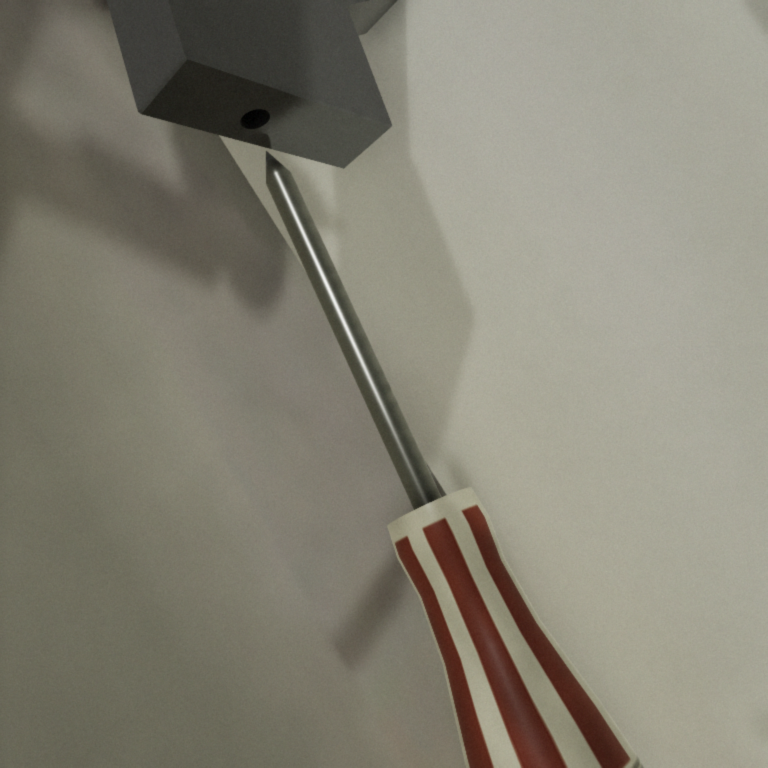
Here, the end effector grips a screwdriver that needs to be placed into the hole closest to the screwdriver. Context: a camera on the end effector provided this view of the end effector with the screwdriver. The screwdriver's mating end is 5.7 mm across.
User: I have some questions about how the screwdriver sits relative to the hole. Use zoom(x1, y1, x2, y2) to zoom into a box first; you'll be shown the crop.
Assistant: zoom(150, 60, 370, 280)
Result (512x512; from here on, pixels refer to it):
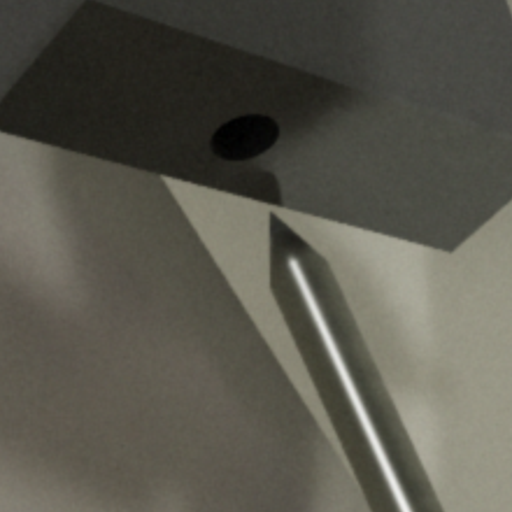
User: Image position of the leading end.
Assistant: (269, 209)
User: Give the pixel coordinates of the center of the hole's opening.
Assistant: (244, 138)
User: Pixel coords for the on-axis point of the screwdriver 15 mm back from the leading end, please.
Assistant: (335, 355)
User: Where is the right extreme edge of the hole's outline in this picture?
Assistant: (279, 127)
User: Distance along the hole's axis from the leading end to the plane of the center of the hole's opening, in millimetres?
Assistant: 7.5 mm
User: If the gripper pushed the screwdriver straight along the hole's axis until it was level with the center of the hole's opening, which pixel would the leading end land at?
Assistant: (246, 139)
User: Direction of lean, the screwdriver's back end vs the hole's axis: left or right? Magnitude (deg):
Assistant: 6° right
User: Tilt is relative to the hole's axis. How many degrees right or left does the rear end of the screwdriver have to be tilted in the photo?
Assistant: 6° left.
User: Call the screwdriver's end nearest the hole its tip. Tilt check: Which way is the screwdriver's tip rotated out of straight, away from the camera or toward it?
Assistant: The tip is rotated 4° toward the camera.
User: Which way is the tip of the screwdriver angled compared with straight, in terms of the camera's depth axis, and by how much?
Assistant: Toward the camera, 4°
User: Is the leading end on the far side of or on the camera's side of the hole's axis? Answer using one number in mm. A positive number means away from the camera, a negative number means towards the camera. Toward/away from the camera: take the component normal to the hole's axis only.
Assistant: 0.2
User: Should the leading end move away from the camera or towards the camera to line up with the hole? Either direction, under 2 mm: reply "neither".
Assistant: neither
